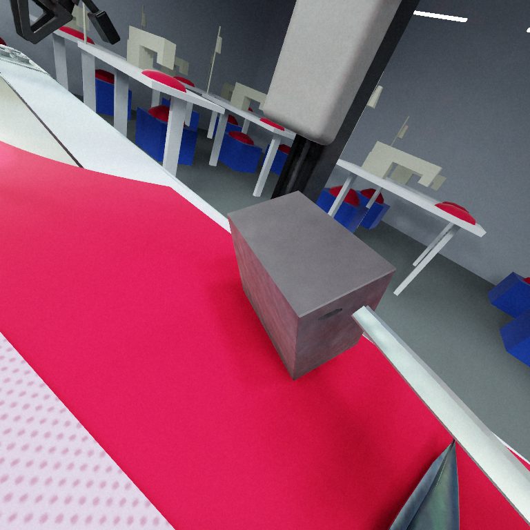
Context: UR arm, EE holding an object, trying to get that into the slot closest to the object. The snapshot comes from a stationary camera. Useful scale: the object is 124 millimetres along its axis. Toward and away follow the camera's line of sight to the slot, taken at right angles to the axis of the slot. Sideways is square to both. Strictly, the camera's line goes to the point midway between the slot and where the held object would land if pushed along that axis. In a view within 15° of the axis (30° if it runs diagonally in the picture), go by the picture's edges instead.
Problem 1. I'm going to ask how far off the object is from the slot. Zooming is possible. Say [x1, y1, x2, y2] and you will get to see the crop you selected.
[270, 210, 480, 420]
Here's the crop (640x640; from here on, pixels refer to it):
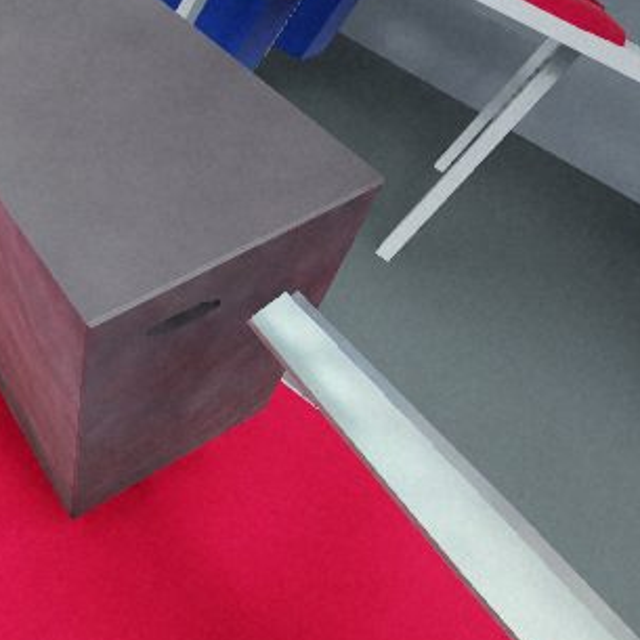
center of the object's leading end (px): (270,303)
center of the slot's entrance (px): (184,317)
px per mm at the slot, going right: 9.1
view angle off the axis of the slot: 69.5°
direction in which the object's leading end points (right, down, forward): [-0.56, -0.72, 0.41]
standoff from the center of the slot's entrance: 0.60 cm
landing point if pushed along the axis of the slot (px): (229,259)
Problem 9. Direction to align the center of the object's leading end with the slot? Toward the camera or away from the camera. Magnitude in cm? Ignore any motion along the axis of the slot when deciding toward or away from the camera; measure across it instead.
away, 0.48 cm
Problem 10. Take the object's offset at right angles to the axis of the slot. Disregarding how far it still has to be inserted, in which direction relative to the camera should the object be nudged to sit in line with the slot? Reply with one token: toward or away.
away
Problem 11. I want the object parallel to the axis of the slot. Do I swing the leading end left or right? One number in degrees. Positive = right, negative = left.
+0.1
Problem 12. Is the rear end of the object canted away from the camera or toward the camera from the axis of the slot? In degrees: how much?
away, 15.6°
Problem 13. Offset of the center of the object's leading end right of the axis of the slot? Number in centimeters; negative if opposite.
+0.76
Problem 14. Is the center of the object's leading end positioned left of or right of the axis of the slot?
right
